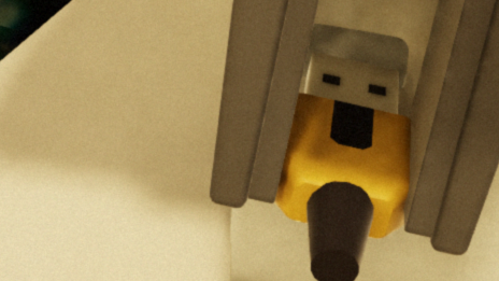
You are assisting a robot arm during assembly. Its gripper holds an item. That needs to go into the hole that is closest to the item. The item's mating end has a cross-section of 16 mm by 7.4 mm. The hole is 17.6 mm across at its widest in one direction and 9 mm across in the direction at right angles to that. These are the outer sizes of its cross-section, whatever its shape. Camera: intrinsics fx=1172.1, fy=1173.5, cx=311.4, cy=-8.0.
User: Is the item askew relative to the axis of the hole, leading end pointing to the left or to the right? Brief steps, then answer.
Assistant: Leading end at [352, 73]
30 mm back along its center line: [339, 214]
If it were straight, that would be at [297, 214]
The difference has a component of 39.1 px to the right
At about 8.86 px/mm, that's 39.1 / 8.86 = 4.4 mm
Its back end leans asin(4.4 / 30) = 8° that way, so its leading end points to the left
So: Left
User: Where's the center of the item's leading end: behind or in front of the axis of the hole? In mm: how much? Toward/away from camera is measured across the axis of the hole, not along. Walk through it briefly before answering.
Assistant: Leading end at [352, 73], hole at [344, 56]
Gap along the axis ≈ 2.9 mm
Pushed straight in, it lands at [357, 62]
Its miss has a component of 1.3 px away from the viewer
Scale that way ≈ 6.04 px/mm
Offset = 1.3 / 6.04 = 0.2 mm
So: Behind, 0.2 mm
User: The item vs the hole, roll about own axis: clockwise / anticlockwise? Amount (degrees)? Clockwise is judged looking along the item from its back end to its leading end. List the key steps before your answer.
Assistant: Across its leading end, its midline runs from [309, 64] to [395, 83]
Matched to the hole, that would run from [308, 70] to [396, 77]
So it's rolled about 10° clockwise
So: Clockwise, 10°
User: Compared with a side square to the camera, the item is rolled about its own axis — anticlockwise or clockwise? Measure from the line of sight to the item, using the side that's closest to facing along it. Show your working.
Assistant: Across its leading end, its midline runs from [309, 64] to [395, 83]
Square to the camera, that would run from [308, 69] to [396, 78]
So it's rolled about 9° clockwise
So: Clockwise
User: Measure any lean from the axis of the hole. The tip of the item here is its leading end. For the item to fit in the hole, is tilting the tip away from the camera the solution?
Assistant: No
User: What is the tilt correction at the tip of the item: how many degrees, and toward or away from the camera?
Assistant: 4° toward the camera
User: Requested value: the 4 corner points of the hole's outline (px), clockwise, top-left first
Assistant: [283, 17], [409, 38], [404, 93], [281, 72]
